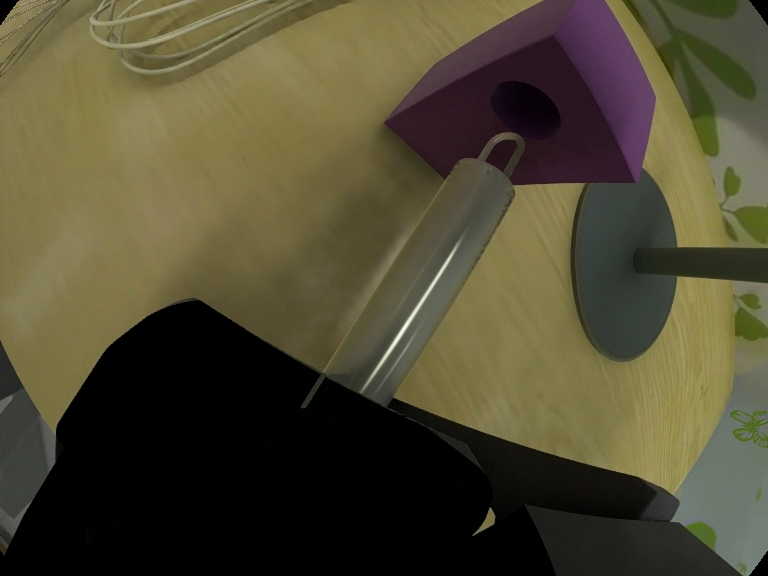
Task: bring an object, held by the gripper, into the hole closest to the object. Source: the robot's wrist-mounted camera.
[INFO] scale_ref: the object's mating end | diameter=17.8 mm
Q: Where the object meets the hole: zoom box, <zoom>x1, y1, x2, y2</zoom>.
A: <zoom>310, 0, 640, 330</zoom>
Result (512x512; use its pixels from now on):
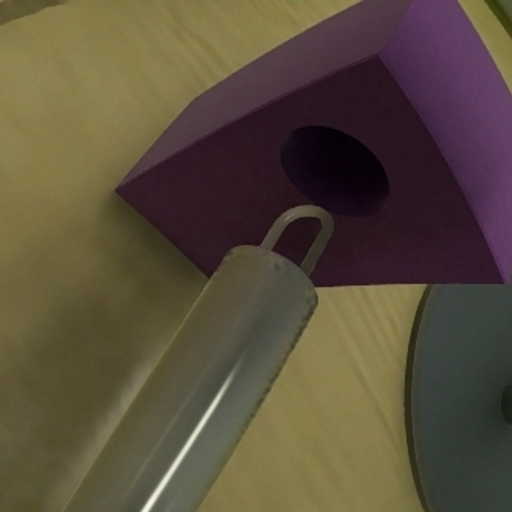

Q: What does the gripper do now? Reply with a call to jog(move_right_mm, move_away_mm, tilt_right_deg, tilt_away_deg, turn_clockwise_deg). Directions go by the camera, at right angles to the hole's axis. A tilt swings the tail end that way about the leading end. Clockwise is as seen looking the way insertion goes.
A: jog(-0.2, -8.2, -1, -1, 0)

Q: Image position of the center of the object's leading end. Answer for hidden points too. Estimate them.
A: (314, 207)

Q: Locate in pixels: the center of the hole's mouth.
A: (333, 173)

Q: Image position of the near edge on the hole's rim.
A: (354, 137)

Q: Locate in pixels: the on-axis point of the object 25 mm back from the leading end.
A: (255, 308)

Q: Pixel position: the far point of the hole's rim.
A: (315, 203)

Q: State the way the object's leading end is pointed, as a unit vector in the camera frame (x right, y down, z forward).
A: [0.53, -0.84, 0.05]

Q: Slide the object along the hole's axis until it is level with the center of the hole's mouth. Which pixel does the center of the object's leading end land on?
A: (319, 198)
